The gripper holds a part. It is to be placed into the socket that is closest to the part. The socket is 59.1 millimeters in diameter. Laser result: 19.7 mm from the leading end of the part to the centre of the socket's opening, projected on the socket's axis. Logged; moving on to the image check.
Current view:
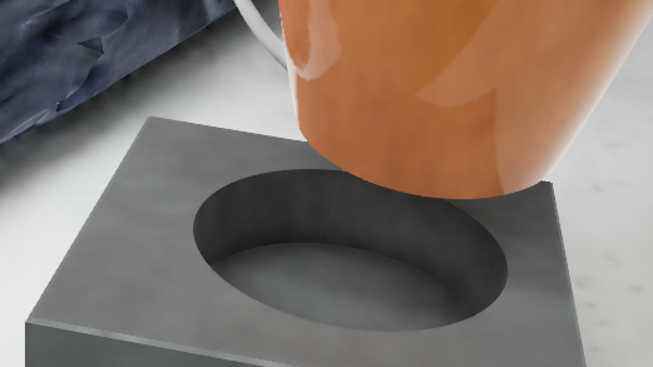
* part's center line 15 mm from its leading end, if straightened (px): (442, 53)
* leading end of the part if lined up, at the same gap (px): (367, 145)
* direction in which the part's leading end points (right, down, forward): [-0.08, 0.80, 0.60]
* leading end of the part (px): (425, 130)
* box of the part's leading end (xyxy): [294, 69, 559, 202]

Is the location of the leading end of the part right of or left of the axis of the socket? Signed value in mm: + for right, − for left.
9.8

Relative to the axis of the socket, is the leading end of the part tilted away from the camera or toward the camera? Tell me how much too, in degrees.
away, 5.2 degrees

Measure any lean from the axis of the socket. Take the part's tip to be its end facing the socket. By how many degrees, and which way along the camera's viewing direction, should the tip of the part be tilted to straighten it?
5.2° toward the camera
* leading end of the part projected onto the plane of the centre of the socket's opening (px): (406, 222)
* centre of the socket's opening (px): (349, 240)

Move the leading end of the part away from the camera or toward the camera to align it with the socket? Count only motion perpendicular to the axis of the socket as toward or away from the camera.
toward

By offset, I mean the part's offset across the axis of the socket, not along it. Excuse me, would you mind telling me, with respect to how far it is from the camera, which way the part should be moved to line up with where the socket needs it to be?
Nearer the camera
